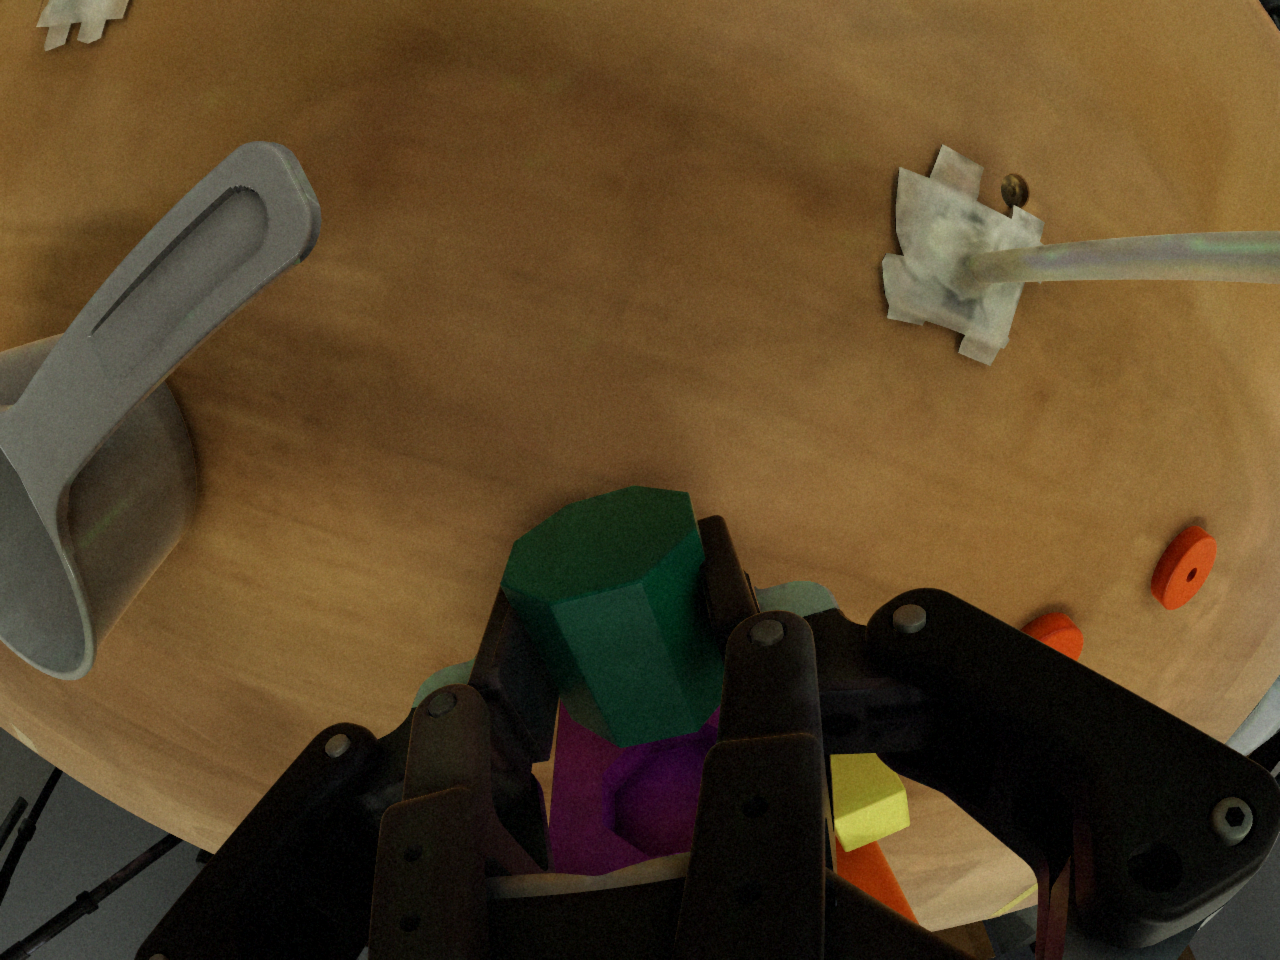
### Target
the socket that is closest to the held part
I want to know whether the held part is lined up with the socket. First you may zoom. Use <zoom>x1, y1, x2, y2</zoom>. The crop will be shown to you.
<zoom>370, 420, 900, 950</zoom>
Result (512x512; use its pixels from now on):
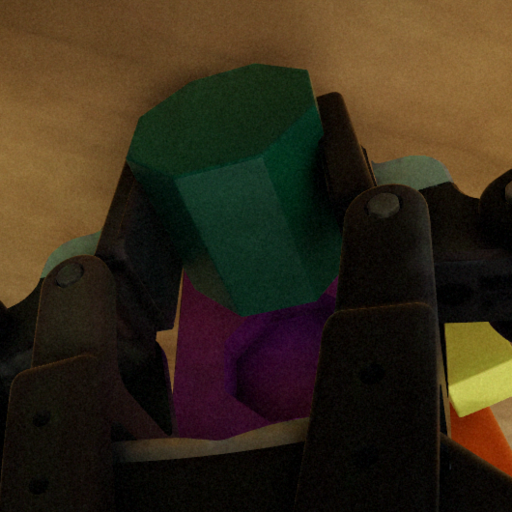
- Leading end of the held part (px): (274, 249)
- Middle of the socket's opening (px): (297, 352)
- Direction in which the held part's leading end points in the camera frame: [0.29, 0.88, 0.39]
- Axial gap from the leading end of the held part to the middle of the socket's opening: 29.3 mm
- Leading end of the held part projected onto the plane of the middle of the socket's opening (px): (304, 320)
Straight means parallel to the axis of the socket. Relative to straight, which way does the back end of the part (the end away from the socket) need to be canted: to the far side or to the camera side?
Camera side
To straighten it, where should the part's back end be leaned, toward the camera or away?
It should be leaned toward the camera.
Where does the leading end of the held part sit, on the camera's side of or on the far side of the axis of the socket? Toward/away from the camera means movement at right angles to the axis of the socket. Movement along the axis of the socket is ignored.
Far side
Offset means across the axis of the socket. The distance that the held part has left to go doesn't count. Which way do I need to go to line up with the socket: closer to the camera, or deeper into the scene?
Closer to the camera.
